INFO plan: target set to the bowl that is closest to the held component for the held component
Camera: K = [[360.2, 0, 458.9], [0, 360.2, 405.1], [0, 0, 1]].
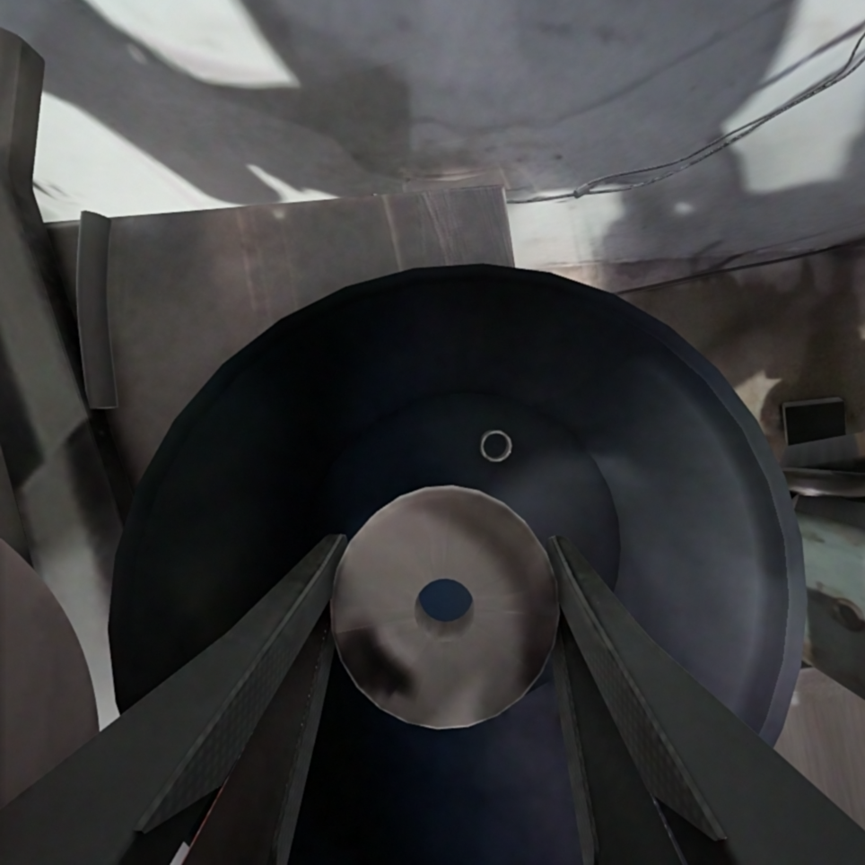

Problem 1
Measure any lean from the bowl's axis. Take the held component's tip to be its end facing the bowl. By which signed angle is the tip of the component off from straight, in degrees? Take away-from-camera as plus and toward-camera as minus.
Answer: +6°
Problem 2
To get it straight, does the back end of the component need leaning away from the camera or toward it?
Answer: Away from the camera
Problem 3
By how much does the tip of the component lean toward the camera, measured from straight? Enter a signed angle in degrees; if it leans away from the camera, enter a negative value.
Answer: -6°
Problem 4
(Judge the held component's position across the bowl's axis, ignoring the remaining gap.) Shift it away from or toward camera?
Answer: Away
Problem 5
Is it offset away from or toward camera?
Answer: Toward
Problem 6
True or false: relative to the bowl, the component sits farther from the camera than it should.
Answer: False
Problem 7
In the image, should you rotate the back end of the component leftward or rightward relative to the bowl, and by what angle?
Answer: Rightward, 3°
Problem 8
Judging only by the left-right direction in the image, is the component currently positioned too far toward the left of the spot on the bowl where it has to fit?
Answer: Yes
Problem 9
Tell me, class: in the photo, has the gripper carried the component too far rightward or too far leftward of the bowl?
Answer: It has carried it too far leftward.
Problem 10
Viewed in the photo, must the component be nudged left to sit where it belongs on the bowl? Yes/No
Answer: No
